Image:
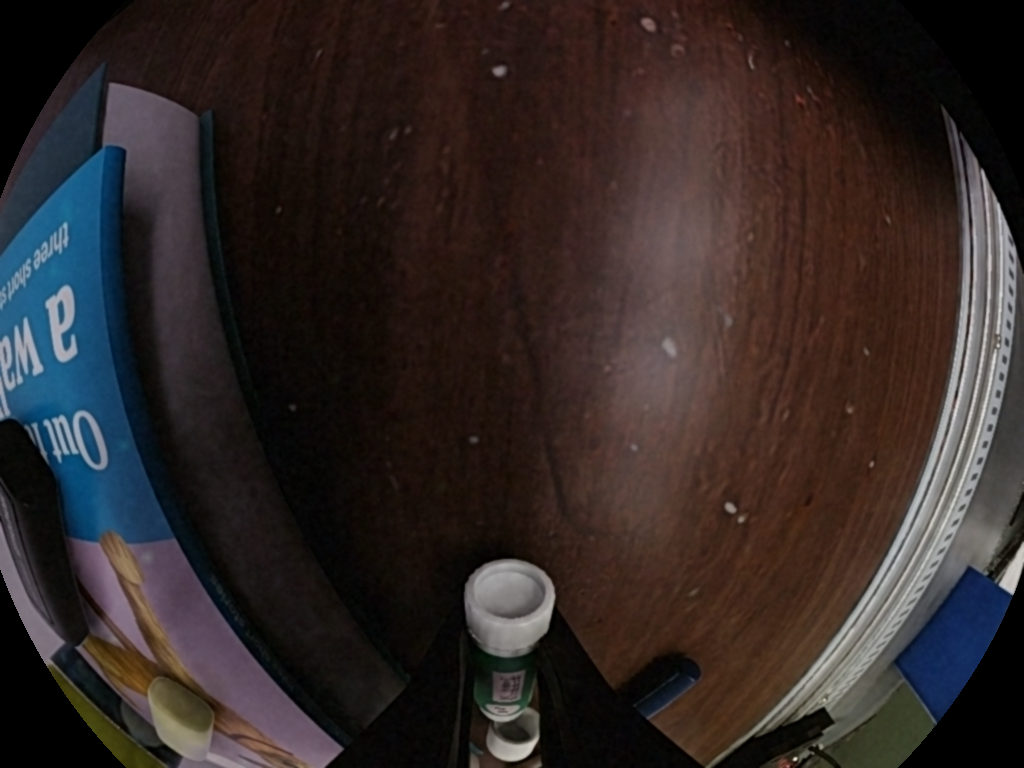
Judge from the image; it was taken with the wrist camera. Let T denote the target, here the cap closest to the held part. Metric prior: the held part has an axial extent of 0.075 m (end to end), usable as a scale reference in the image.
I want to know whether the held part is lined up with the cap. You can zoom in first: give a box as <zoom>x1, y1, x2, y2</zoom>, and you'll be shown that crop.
<zoom>390, 550, 600, 760</zoom>
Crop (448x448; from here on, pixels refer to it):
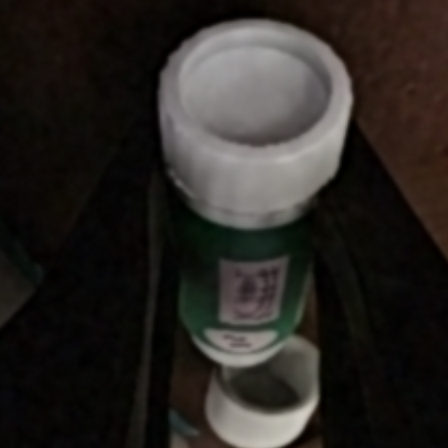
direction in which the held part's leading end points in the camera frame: [-0.04, 0.93, 0.37]
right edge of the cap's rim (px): (318, 380)
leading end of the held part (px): (239, 329)
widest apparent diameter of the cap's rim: 97 px
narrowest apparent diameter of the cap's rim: 75 px
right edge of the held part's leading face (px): (282, 339)
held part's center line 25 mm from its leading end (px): (242, 277)
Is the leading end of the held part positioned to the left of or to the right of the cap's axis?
left
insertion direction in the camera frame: [-0.13, 0.97, 0.23]
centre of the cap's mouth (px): (271, 370)
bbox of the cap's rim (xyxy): [223, 332, 318, 408]
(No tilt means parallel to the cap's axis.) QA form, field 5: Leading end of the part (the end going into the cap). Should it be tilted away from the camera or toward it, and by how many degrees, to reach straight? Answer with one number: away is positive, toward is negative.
-10°
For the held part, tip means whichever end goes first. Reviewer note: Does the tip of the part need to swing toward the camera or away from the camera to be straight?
The tip needs to swing 10° toward the camera.
